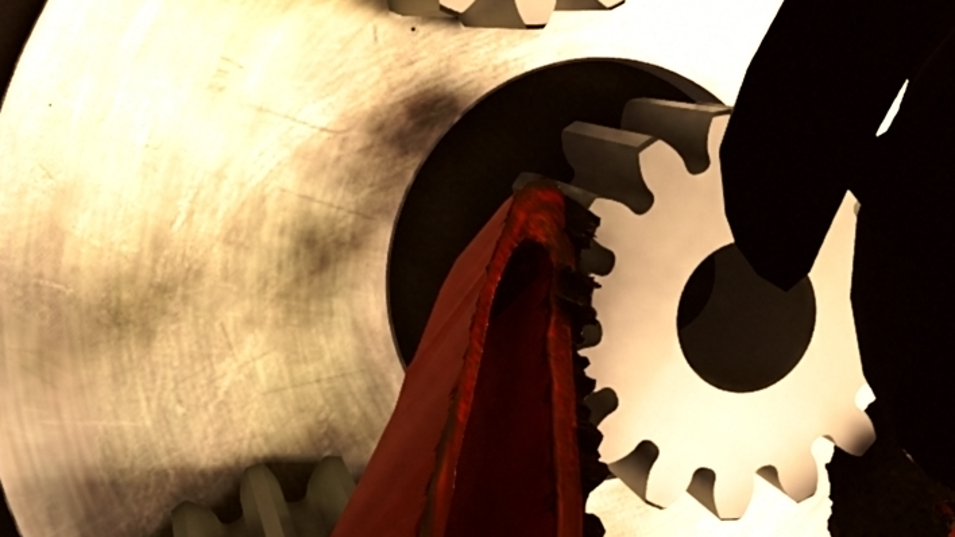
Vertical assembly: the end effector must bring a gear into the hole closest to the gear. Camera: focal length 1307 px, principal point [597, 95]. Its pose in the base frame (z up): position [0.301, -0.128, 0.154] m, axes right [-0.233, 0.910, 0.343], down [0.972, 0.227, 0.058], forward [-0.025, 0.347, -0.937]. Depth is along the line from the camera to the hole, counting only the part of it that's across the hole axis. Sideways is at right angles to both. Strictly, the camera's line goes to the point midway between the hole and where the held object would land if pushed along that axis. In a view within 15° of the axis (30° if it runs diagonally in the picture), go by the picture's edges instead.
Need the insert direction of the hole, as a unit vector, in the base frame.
[0.00, 0.00, -1.00]

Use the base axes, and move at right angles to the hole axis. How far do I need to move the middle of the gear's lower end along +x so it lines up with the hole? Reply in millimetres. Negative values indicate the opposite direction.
1.3

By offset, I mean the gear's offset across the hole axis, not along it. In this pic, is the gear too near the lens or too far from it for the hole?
Too far

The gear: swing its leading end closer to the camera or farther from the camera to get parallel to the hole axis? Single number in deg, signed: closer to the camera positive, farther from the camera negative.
1

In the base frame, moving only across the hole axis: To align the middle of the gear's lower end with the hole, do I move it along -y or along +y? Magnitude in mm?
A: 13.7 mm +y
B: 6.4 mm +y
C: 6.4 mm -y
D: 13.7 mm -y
C

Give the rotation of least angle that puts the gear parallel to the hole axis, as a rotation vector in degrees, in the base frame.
[-1, 0, 0]

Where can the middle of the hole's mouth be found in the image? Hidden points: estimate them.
[599, 271]

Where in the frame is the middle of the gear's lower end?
[656, 273]

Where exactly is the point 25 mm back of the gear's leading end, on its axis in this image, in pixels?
[746, 316]

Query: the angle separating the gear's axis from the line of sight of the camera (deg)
24 degrees

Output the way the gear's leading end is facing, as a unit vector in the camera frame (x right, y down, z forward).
[-0.33, -0.05, 0.94]

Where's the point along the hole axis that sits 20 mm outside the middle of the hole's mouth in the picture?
[664, 306]

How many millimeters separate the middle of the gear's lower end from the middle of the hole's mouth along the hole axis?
2.0 mm

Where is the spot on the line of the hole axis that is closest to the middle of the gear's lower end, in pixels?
[605, 274]

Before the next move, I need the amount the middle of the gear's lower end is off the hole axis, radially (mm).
6.5 mm
